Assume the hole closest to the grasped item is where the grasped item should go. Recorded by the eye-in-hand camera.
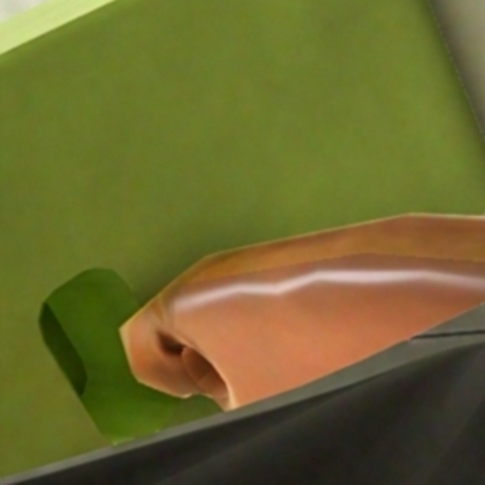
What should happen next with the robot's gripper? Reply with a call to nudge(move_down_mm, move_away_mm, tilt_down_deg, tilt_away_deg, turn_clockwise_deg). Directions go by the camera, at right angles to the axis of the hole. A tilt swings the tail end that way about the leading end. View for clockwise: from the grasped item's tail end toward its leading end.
nudge(3.3, -2.5, 0, -1, 0)
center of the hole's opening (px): (114, 357)
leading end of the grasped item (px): (136, 333)
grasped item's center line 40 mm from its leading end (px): (347, 348)
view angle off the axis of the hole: 30 deg
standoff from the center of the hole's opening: 0.4 mm
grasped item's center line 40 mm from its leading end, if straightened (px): (343, 347)
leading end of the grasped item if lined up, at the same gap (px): (115, 357)
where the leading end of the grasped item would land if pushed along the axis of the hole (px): (135, 332)
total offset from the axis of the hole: 4.1 mm
